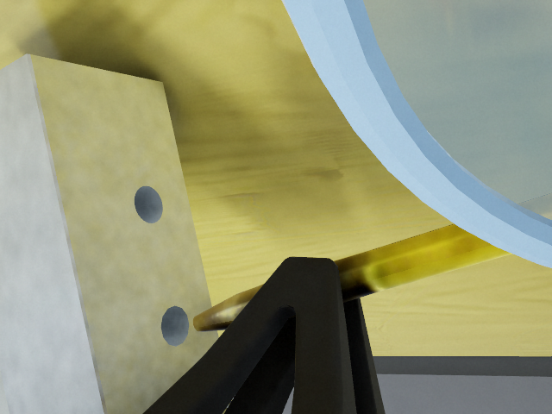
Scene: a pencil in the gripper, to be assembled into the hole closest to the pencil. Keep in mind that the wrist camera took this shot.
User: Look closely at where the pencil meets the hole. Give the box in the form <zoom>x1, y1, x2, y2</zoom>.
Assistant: <zoom>110, 264, 260, 414</zoom>
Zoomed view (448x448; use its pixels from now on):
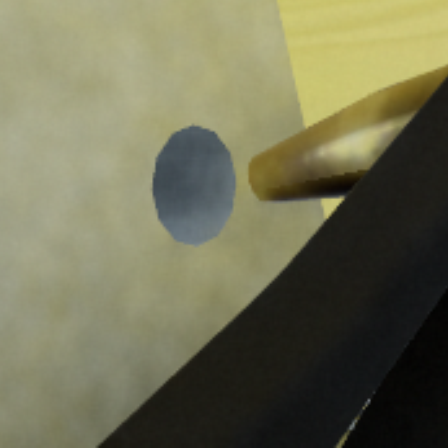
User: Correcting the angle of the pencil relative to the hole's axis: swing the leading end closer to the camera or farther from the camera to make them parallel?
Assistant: Farther
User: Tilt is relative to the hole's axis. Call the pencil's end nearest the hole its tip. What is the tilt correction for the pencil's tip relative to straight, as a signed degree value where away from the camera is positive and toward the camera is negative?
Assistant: +4°
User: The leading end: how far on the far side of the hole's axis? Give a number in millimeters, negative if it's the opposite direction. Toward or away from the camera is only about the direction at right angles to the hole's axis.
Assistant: -3.9
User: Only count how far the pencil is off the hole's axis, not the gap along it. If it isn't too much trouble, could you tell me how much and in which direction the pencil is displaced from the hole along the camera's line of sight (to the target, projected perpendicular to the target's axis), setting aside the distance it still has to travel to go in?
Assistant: 3.9 mm toward the camera
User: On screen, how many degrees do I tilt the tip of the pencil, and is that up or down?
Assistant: 9°, up
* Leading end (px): [263, 178]
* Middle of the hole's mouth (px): [195, 184]
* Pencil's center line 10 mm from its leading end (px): [347, 153]
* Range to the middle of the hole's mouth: 15.5 cm
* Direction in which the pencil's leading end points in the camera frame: [-0.86, 0.34, 0.38]
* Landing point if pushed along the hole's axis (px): [169, 187]
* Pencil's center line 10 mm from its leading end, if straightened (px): [344, 170]
